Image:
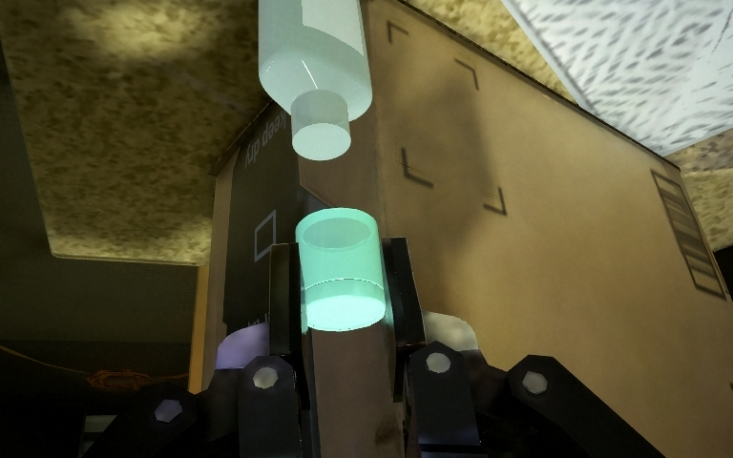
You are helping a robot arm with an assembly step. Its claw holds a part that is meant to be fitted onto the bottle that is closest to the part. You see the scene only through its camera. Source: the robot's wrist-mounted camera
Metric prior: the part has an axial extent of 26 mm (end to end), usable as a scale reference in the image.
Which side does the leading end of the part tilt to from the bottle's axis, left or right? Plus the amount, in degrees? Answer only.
0°
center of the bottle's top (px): (321, 142)
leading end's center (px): (336, 229)
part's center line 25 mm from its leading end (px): (342, 313)
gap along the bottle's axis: 30 mm
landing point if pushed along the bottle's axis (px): (329, 142)
